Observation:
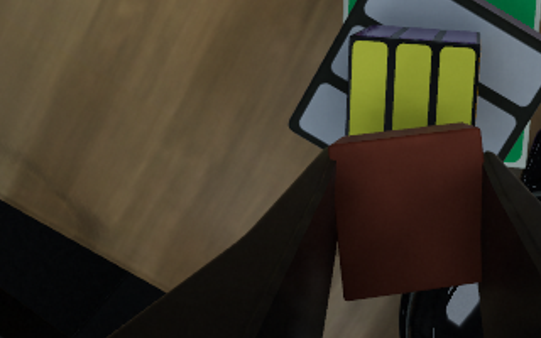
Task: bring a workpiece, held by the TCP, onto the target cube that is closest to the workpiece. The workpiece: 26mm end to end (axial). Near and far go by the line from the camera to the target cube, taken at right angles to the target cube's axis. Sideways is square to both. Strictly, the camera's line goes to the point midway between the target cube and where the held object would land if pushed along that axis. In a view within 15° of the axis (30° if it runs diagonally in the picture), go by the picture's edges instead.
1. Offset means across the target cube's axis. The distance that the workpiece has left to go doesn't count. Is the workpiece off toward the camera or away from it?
away
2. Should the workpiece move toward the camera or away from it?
toward
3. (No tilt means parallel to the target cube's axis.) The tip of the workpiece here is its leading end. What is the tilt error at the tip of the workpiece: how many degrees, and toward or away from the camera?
14° away from the camera
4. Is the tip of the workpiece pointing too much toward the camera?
No
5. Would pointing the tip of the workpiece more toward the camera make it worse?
No
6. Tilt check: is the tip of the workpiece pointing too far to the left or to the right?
left
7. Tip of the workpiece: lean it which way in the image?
Right
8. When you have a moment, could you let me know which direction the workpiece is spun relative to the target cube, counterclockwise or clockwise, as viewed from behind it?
Counterclockwise
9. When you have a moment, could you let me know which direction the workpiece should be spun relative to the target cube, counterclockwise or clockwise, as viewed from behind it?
Clockwise
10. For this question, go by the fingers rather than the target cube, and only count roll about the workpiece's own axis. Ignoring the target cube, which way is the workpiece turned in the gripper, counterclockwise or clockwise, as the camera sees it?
It's turned counterclockwise in the gripper.
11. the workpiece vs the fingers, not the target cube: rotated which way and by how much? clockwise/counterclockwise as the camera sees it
counterclockwise, 8°
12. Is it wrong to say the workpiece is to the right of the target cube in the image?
No
